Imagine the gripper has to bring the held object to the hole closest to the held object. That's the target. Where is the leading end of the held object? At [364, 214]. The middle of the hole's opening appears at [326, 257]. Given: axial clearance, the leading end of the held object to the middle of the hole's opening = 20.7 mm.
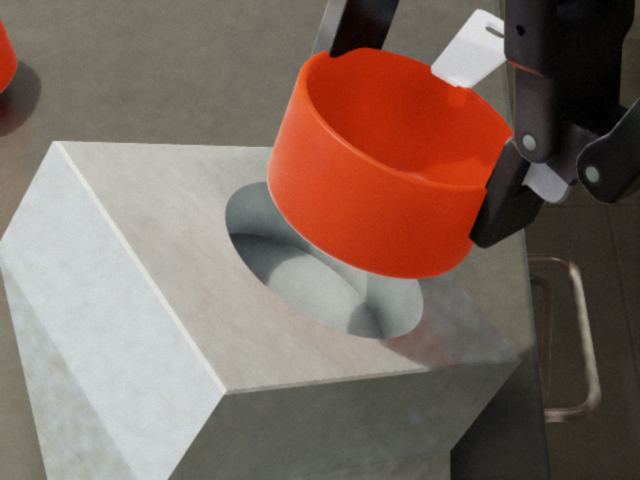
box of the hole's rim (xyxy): [225, 181, 422, 338]
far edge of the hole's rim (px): [355, 213]
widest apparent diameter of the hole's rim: 226 px
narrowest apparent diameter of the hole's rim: 113 px
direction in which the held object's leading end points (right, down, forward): [-0.35, 0.76, 0.55]
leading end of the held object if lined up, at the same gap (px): [362, 202]
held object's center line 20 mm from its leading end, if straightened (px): [402, 158]
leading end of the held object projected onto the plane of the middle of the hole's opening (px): [327, 269]

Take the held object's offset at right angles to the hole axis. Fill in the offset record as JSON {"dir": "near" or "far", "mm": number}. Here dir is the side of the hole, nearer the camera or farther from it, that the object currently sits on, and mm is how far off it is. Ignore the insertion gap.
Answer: {"dir": "near", "mm": 4.9}

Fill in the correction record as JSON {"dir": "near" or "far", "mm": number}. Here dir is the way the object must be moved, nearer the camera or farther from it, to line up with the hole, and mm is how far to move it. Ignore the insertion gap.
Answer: {"dir": "far", "mm": 4.9}

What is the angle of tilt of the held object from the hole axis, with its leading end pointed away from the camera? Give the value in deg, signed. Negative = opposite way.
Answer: 4

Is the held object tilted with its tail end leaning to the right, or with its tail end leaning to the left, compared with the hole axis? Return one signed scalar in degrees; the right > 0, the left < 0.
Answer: -7

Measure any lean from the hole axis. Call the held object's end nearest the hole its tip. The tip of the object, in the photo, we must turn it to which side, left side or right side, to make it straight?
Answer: left
